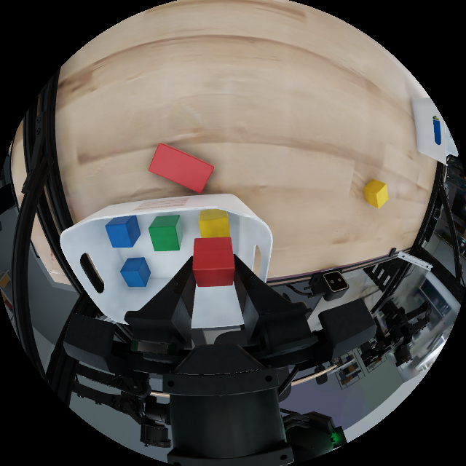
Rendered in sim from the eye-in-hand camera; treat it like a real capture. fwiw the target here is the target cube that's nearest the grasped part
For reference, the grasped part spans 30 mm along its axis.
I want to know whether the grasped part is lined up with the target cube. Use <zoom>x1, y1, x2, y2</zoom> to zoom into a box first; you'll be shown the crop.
<zoom>180, 210, 280, 310</zoom>
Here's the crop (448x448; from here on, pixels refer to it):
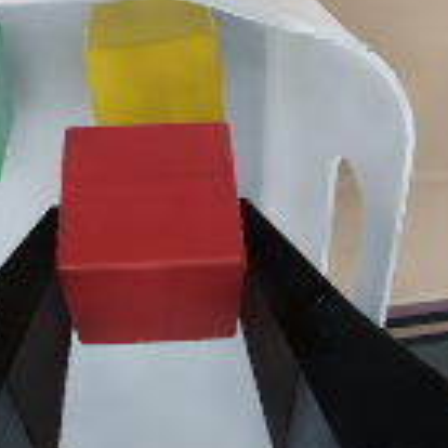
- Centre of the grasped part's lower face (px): (149, 171)
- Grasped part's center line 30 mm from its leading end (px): (154, 309)
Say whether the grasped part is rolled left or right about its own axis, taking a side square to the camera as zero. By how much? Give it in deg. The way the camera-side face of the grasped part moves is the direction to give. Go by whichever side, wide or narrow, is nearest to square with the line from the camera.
Left, 1.0°
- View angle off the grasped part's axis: 52.5°
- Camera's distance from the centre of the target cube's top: 16.8 cm
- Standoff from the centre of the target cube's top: 27.4 mm
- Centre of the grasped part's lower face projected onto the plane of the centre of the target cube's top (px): (146, 102)
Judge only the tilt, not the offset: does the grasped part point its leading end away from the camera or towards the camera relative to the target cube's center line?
Towards
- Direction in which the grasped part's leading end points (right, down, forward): [-0.10, -0.73, 0.67]
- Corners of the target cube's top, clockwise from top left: (80, 51), (217, 34), (228, 149), (102, 165)
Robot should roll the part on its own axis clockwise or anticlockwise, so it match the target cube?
anticlockwise
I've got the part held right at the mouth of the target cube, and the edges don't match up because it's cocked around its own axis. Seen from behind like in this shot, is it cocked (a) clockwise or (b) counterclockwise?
a
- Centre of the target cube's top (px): (157, 102)
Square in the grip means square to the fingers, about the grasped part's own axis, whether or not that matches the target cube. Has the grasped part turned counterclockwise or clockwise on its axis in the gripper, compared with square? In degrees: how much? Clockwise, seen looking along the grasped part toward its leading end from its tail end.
Clockwise, 0.7°
